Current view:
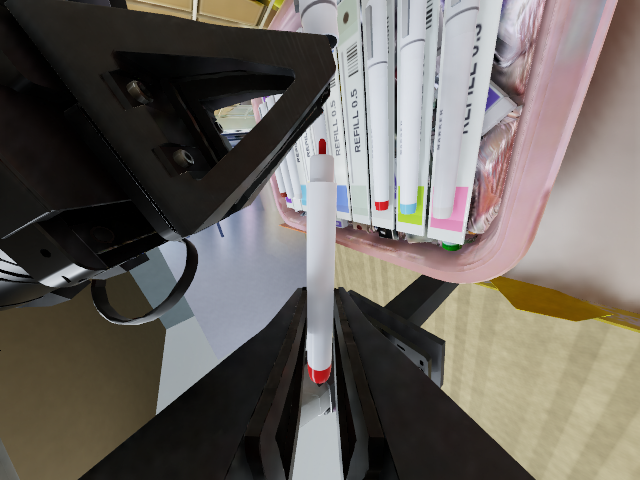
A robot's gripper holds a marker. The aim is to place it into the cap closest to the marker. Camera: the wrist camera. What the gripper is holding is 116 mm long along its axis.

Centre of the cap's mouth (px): (322, 44)
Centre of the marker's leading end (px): (322, 138)
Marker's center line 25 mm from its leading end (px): (321, 199)
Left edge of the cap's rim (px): (308, 48)
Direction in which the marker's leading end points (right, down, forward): [0.01, -0.98, -0.19]
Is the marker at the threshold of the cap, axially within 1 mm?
No
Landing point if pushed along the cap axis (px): (306, 33)
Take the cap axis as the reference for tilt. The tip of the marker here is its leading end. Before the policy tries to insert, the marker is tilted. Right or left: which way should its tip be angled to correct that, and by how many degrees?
Left, 10 degrees
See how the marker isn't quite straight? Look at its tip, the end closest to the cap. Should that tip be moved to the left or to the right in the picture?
Left
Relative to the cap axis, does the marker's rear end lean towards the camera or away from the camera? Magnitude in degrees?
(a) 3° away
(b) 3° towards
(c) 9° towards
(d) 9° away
c
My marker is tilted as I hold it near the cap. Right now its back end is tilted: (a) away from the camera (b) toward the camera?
b
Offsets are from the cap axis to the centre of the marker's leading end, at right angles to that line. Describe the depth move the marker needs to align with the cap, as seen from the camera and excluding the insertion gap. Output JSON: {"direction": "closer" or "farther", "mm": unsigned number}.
{"direction": "farther", "mm": 8.7}
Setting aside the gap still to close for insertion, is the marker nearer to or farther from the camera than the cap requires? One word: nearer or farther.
nearer
